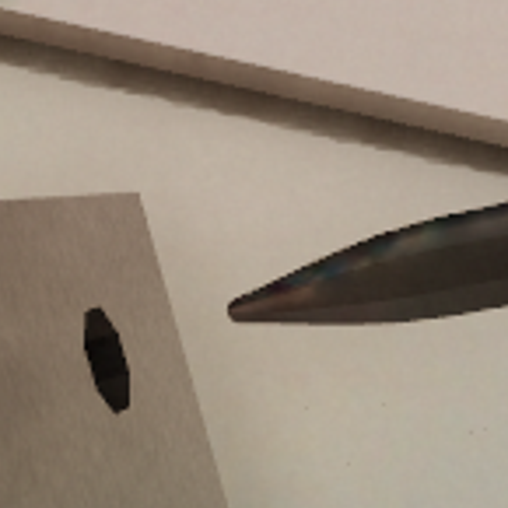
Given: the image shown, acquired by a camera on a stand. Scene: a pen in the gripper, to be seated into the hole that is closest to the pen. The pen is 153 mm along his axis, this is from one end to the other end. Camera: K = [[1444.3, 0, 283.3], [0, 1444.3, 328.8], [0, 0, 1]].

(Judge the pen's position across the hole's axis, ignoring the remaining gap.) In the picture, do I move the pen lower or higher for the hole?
Move it lower in the picture.
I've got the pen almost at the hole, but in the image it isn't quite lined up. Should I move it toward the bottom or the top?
bottom
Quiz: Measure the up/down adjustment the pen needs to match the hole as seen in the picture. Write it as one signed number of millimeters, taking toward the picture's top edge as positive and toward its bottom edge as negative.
-1 mm
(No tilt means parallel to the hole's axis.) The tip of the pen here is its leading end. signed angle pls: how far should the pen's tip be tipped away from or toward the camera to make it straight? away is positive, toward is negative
-10°
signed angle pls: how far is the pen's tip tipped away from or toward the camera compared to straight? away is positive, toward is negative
+10°
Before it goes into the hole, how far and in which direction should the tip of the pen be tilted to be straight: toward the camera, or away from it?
10° toward the camera
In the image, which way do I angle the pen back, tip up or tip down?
Tip down
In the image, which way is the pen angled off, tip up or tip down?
Tip up
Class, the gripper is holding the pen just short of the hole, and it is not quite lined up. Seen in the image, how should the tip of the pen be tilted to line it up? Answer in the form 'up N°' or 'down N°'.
down 3°
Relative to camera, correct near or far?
Far
